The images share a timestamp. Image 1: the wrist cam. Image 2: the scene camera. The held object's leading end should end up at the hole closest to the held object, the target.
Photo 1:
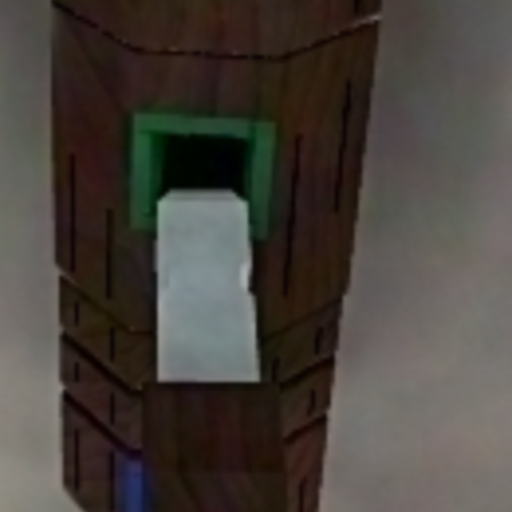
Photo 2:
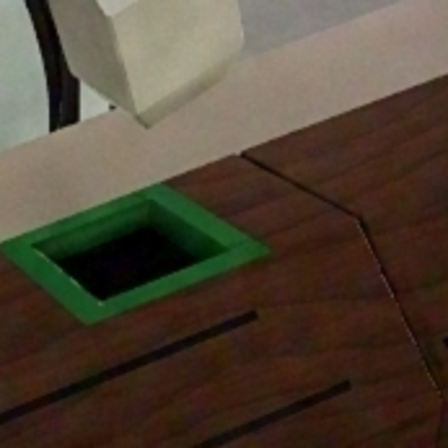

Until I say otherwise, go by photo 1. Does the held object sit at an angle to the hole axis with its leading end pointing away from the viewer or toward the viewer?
toward

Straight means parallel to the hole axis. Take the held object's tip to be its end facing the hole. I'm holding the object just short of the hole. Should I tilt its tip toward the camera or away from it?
Away from the camera.

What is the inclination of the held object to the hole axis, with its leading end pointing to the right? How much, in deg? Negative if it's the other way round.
-6

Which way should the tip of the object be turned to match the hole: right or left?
Right

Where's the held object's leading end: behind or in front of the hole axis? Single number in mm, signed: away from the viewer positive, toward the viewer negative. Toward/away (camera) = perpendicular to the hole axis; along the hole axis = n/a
-4.6

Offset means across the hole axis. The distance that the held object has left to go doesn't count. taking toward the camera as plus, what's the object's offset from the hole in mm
+4.6 mm
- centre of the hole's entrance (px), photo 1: (200, 177)
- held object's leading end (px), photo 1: (200, 210)
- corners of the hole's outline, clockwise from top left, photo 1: (155, 133), (250, 140), (245, 219), (152, 212)
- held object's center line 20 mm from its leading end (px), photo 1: (204, 328)
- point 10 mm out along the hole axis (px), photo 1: (196, 214)
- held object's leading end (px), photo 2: (161, 88)
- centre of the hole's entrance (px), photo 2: (125, 247)
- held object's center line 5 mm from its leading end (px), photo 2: (150, 43)
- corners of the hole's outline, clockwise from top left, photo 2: (35, 245), (149, 202), (222, 250), (99, 298)
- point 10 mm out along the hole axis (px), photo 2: (119, 157)
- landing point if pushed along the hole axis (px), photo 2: (167, 235)
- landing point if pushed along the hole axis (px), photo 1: (206, 151)
